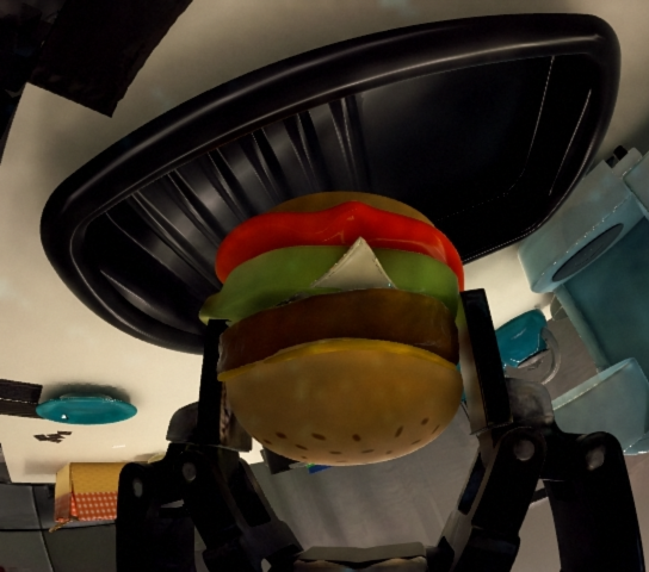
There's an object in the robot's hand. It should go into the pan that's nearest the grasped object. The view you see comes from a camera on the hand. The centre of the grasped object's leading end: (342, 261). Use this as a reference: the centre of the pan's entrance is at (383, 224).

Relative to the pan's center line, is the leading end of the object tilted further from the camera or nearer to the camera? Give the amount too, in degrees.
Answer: 5° further

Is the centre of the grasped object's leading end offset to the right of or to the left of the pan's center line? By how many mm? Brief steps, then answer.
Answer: Leading end at (342, 261), pan at (383, 224)
Gap along the axis ≈ 18.5 mm
Pushed straight in, it lands at (326, 222)
Its miss has a component of 50.8 px to the left
Scale that way ≈ 2.6 px/mm
Offset = 50.8 / 2.6 = 19.5 mm
So: 19.5 mm left

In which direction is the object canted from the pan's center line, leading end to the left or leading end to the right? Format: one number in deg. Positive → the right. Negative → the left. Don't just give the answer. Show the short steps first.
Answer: Leading end at (342, 261)
50 mm back along its center line: (348, 413)
If it were straight, that would be at (402, 401)
The difference has a component of 52.4 px to the left
At about 3.49 px/mm, that's 52.4 / 3.49 = 15.0 mm
Its rear end leans asin(15.0 / 50) = 17° that way, so its leading end points to the right
So: +17

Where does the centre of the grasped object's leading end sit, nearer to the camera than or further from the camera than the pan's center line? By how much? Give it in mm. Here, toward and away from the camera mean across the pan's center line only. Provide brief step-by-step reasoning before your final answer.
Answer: Leading end at (342, 261), pan at (383, 224)
Gap along the axis ≈ 18.5 mm
Pushed straight in, it lands at (326, 222)
Its miss has a component of 26.5 px nearer to the camera
Scale that way ≈ 1.54 px/mm
Offset = 26.5 / 1.54 = 17.2 mm
So: 17.2 mm nearer

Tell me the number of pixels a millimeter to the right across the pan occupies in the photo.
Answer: 2.5

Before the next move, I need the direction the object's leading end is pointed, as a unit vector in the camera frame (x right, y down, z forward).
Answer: [-0.08, -0.88, 0.47]
